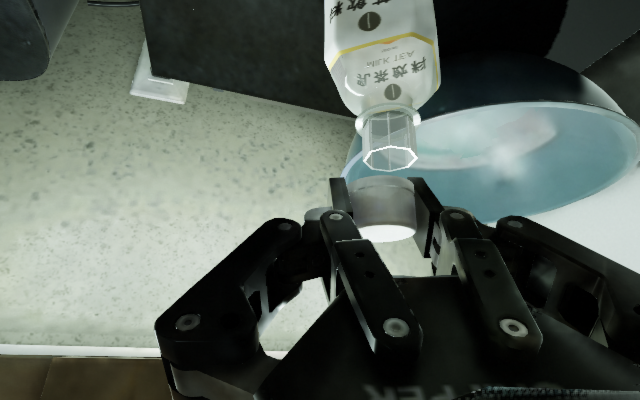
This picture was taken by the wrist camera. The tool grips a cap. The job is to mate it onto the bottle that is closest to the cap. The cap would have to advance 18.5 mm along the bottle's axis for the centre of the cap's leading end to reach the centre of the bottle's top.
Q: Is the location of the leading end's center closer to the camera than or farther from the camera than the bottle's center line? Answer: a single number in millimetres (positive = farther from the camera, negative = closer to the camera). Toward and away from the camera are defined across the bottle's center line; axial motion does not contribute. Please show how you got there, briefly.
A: Leading end at (378, 188), bottle at (389, 159)
Gap along the axis ≈ 18.5 mm
Pushed straight on, it lands at (376, 153)
Its miss has a component of 7.5 px closer to the camera
Scale that way ≈ 1.02 px/mm
Offset = 7.5 / 1.02 = 7.4 mm
Answer: -7.4

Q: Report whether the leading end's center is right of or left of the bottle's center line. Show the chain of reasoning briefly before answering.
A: Leading end at (378, 188), bottle at (389, 159)
Gap along the axis ≈ 18.5 mm
Pushed straight on, it lands at (376, 153)
Its miss has a component of 12.8 px left
Scale that way ≈ 2.09 px/mm
Offset = 12.8 / 2.09 = 6.1 mm
Answer: left

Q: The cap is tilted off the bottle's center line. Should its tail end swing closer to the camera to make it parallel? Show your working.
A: Leading end at (378, 188)
20 mm back along its center line: (380, 230)
If it were straight, that would be at (379, 229)
The difference has a component of 1.0 px farther from the camera
At about 0.71 px/mm, that's 1.0 / 0.71 = 1.4 mm
Its tail end leans asin(1.4 / 20) = 4° that way, so its leading end points closer to the camera
Answer: yes

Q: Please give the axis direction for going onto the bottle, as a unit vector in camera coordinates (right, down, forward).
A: [0.03, -0.92, 0.39]

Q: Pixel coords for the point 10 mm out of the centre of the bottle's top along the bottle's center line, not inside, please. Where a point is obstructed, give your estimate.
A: (391, 177)

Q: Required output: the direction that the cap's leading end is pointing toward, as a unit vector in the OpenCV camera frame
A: [-0.01, -0.95, 0.32]

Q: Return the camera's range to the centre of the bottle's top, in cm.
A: 18.1 cm

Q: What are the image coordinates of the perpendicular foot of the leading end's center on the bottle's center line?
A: (391, 193)
